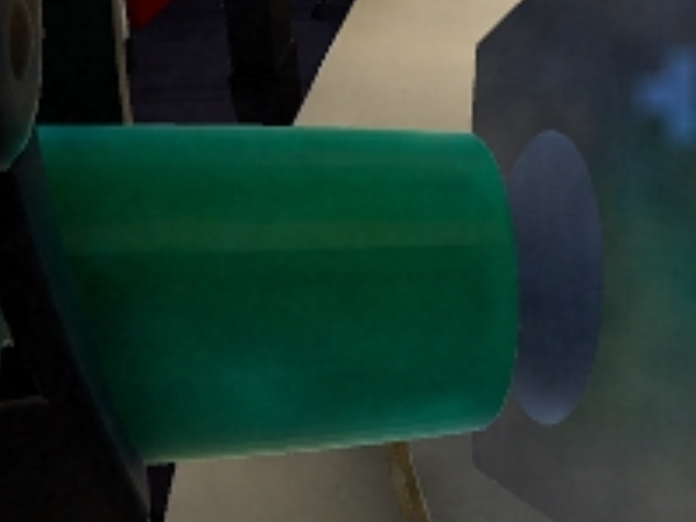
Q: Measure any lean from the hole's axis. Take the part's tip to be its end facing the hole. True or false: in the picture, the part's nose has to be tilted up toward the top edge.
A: False
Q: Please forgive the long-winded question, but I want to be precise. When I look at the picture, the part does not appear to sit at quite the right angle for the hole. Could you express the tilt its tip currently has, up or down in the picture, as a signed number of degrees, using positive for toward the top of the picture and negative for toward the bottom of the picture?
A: +3.2°
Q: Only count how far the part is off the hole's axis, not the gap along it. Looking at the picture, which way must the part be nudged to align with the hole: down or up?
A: Up
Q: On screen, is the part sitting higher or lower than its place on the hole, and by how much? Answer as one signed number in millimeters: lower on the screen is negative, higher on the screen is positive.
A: -0.6 mm
